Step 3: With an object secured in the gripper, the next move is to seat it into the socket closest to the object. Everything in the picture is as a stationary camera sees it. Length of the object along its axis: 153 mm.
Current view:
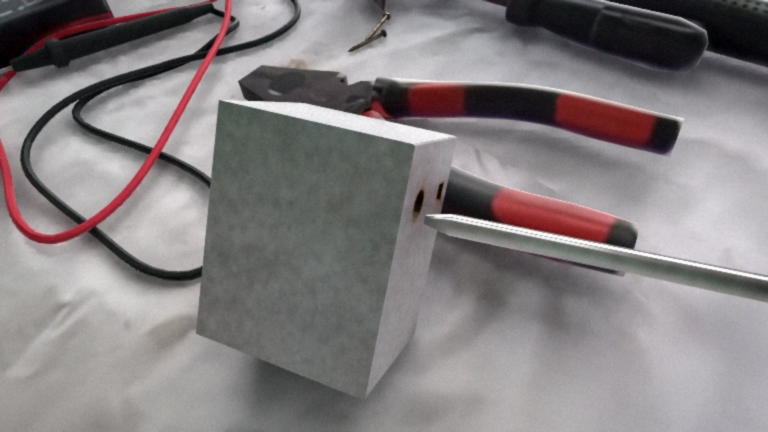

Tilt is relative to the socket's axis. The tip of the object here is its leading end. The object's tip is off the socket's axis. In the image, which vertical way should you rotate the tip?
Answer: Up
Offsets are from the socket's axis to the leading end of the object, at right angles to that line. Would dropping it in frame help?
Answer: No
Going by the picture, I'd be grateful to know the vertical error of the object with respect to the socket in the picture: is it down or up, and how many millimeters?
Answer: Down, 3 mm
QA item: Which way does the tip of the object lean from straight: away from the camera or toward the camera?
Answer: The tip leans 3.1° away from the camera.
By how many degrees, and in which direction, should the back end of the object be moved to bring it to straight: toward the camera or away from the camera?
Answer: 3.1°, away from the camera
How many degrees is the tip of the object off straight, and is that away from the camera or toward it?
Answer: 3.1°, away from the camera
